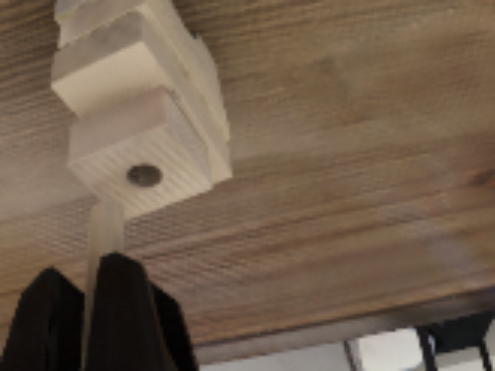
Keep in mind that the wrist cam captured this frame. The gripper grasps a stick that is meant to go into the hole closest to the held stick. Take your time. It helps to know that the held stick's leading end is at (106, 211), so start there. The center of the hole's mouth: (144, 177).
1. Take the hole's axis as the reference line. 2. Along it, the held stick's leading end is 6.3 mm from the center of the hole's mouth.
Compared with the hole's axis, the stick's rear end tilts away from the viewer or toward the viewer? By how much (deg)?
0°
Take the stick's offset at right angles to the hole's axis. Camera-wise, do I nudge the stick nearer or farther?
nearer
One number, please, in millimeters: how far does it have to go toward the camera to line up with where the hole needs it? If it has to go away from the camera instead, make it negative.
+6.9 mm
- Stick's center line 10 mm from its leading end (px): (105, 241)
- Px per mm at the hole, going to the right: 3.7
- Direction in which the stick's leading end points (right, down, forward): [0.01, -0.84, 0.55]
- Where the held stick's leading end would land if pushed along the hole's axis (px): (107, 194)
